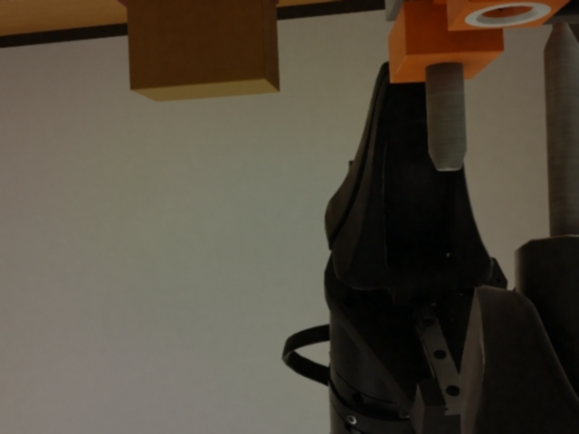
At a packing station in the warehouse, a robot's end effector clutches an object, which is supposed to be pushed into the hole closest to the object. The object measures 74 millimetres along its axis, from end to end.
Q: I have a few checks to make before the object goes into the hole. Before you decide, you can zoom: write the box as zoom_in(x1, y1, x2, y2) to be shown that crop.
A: zoom_in(349, 0, 579, 230)
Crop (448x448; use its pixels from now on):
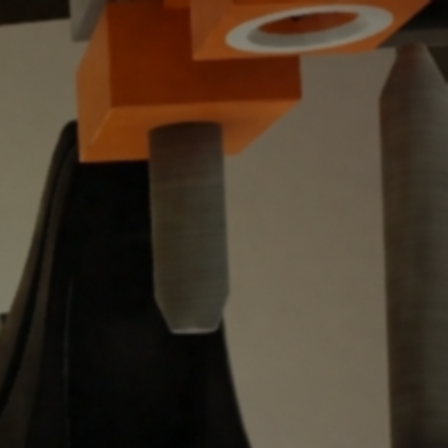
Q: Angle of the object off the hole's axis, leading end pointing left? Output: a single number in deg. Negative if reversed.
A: -1
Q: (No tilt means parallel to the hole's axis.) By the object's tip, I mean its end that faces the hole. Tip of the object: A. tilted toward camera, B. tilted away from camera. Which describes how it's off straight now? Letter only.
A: B
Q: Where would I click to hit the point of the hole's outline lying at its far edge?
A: (310, 44)
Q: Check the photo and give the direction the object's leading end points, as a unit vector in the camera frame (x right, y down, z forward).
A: [0.05, -0.97, 0.23]
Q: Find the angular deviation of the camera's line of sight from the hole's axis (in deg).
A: 75 degrees
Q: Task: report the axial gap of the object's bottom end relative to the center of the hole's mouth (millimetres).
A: 3 mm
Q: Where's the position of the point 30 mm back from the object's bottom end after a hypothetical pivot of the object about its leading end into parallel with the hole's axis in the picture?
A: (427, 375)
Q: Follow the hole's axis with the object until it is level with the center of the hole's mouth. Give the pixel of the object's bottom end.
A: (410, 14)
